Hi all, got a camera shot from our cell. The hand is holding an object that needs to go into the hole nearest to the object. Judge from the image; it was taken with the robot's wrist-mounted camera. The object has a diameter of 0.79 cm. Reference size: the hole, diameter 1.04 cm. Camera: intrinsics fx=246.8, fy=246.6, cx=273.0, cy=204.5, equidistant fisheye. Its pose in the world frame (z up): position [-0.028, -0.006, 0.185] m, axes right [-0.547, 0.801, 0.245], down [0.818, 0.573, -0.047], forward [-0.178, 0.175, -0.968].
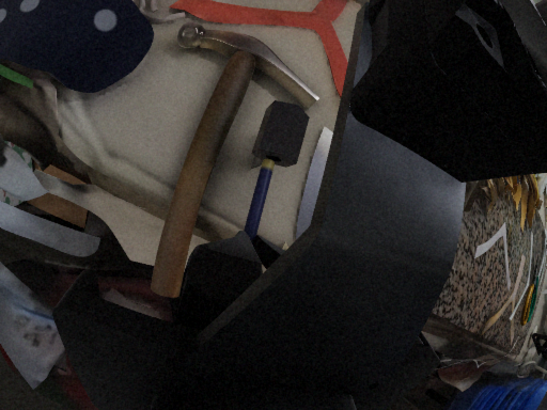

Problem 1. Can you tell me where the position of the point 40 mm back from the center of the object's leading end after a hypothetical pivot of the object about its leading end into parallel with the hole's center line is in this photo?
(250, 221)

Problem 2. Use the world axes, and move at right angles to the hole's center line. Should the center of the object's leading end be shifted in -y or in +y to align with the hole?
+y

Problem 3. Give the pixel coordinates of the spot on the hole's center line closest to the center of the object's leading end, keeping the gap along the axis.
(272, 163)

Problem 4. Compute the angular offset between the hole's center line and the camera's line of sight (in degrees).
73°

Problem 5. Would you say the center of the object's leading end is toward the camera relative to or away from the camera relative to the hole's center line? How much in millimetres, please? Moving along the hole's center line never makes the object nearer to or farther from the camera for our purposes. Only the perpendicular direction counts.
Hard to tell from this view: somewhere between 9.0 mm toward and 1.0 mm away. A closer look or another angle would help.

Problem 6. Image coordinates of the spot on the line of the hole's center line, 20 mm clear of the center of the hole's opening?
(264, 187)

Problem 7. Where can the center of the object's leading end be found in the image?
(269, 160)

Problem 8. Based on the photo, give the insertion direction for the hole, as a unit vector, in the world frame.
[-0.95, -0.30, 0.00]

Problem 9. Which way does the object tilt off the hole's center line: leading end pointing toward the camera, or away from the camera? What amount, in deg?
away, 8°

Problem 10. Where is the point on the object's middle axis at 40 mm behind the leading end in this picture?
(253, 221)

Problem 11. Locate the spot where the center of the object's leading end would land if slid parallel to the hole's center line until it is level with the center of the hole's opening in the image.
(270, 156)

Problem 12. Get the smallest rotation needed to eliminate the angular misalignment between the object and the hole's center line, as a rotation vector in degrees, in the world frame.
[-2, 8, 0]

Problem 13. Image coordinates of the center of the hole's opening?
(273, 158)

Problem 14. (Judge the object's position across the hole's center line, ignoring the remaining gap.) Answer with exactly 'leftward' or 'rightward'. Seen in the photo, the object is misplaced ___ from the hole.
leftward
